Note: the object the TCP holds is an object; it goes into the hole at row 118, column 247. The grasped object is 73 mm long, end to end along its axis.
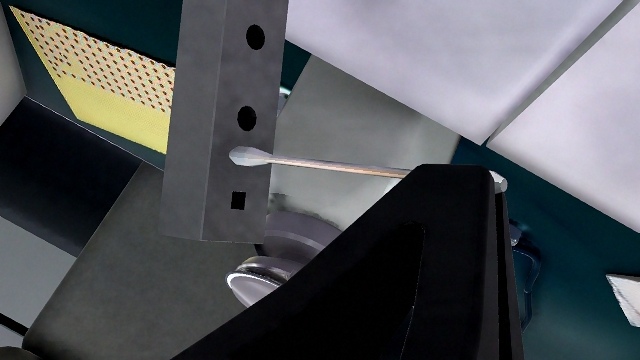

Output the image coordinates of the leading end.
[232, 154]
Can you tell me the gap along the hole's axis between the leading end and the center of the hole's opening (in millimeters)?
1.7 mm
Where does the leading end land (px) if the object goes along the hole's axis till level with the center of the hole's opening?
[228, 154]
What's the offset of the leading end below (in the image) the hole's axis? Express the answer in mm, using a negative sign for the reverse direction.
8.7
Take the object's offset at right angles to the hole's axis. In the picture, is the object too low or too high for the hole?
It's too low in the picture.
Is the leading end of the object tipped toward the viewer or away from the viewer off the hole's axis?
Away
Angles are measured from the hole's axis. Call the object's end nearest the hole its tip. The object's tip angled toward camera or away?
away
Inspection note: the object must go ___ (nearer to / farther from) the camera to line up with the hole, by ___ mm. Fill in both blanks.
Farther from, 6.0 mm
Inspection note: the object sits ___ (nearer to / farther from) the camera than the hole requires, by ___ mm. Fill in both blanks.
Nearer to, 6.0 mm
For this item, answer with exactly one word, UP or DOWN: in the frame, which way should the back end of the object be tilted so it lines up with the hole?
UP
